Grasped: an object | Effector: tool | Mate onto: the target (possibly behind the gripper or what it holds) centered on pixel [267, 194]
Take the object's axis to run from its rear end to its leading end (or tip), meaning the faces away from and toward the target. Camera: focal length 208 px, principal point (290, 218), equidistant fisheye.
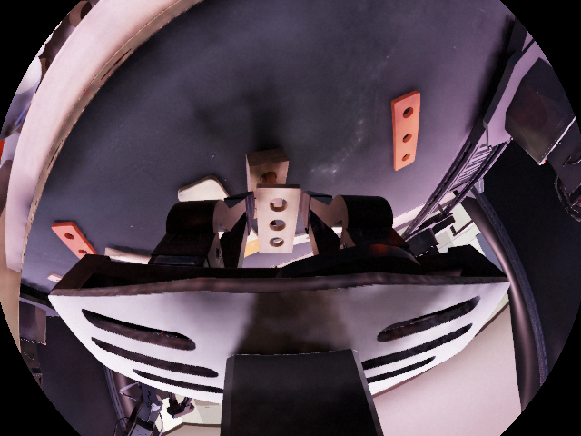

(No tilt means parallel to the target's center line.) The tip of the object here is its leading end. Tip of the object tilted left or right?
Right
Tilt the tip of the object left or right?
Left
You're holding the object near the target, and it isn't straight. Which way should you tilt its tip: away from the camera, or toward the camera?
toward
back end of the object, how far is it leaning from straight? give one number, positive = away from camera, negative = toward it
-18.1°
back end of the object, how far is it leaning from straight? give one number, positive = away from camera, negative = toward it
-18.1°
